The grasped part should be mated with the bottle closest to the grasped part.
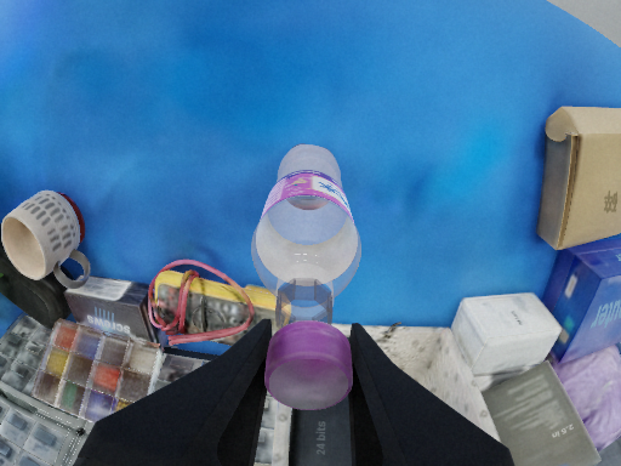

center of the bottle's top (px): [303, 319]
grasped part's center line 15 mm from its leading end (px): [308, 381]
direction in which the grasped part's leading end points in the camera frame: [0.01, -0.36, 0.93]
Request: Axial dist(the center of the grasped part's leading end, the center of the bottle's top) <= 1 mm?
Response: no
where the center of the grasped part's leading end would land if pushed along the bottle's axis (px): [309, 320]
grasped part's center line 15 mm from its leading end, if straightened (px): [309, 384]
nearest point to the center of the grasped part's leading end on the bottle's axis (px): [302, 351]
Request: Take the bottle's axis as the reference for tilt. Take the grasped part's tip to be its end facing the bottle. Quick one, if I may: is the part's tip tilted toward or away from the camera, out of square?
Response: Away
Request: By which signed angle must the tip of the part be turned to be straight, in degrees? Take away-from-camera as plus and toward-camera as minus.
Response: -6°
